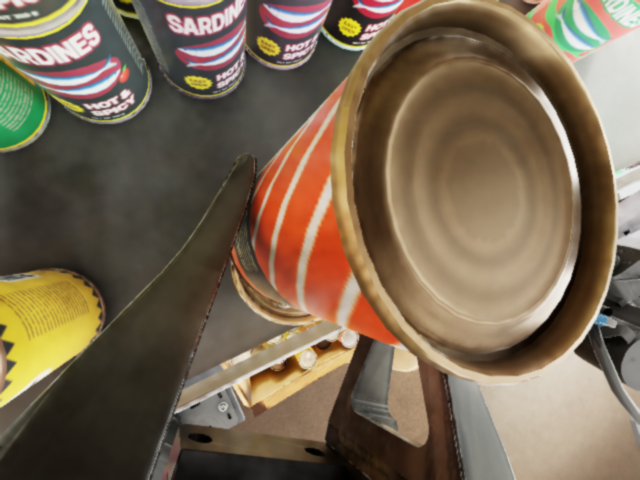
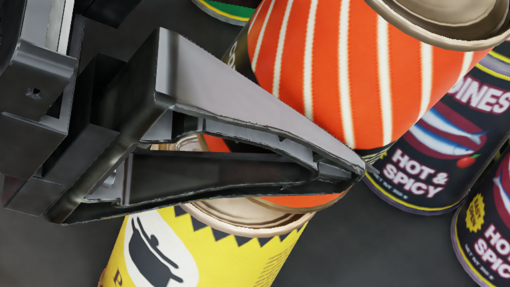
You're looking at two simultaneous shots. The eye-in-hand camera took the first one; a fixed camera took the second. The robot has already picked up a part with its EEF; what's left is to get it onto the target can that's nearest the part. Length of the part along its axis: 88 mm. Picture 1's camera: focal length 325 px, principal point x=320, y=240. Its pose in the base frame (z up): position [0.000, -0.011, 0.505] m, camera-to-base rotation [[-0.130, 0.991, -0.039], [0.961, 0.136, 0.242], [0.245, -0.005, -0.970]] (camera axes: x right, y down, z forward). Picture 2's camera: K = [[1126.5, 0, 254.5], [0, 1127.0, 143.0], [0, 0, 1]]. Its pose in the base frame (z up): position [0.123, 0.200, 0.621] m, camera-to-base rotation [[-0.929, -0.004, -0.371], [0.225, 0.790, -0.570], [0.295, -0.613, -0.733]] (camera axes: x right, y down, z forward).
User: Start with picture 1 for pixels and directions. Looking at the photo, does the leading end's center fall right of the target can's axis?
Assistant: No

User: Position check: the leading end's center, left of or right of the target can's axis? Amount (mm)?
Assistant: 2 mm left

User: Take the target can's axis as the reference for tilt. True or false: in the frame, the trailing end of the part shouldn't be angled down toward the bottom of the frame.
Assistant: False

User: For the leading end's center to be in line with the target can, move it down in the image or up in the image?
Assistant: Down

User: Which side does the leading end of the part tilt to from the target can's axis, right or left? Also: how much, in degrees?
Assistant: 10 deg left

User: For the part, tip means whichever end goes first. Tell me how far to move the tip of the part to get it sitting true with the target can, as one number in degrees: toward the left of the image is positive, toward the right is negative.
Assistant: -10°
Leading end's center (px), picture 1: x=297, y=235
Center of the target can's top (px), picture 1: x=298, y=259
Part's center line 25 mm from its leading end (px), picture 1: x=324, y=228
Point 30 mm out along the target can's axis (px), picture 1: x=316, y=264
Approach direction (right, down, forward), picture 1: [-0.24, 0.01, 0.97]
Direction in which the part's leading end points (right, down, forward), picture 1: [-0.40, 0.06, 0.91]
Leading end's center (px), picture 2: x=277, y=132
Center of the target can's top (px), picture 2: x=243, y=156
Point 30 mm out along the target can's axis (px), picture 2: x=274, y=89
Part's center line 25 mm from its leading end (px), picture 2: x=315, y=88
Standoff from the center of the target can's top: 7 mm
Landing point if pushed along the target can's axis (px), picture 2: x=270, y=147
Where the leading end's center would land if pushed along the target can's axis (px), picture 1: x=294, y=235
